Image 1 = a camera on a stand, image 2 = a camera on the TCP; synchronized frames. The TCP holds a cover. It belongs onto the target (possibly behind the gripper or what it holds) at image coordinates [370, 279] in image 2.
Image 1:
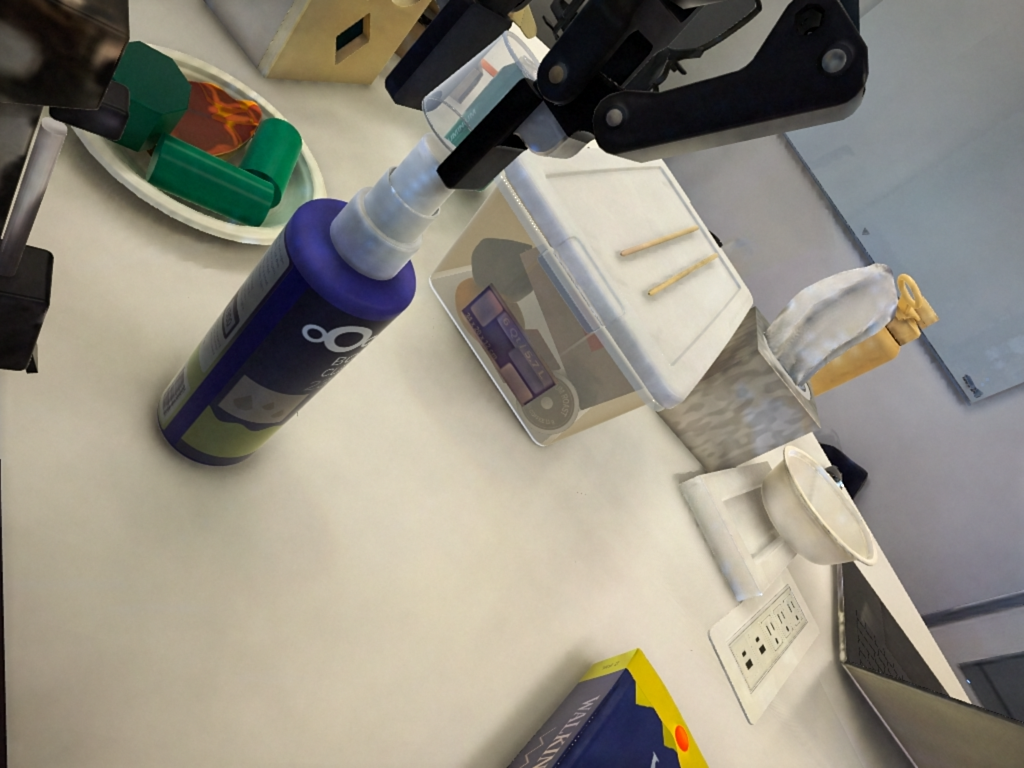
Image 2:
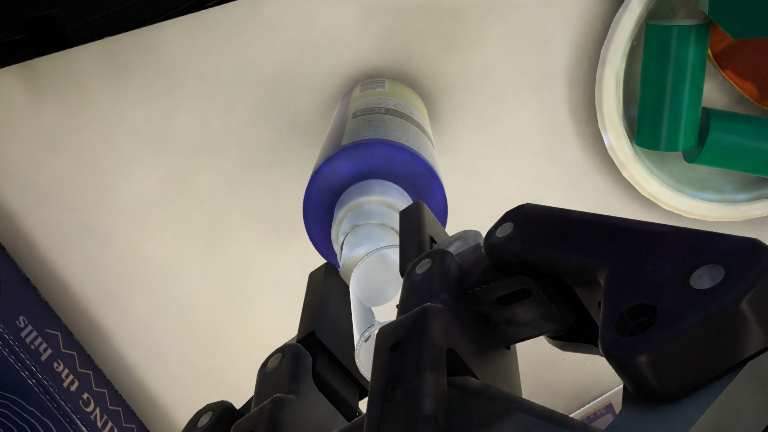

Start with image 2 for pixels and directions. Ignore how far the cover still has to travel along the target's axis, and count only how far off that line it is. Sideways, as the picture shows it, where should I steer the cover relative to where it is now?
Further left

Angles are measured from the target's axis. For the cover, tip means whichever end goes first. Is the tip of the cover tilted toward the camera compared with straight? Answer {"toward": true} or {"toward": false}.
{"toward": true}

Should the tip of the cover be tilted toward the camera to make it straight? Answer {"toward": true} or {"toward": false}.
{"toward": false}

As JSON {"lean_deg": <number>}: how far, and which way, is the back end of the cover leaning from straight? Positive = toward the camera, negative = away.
{"lean_deg": -4}
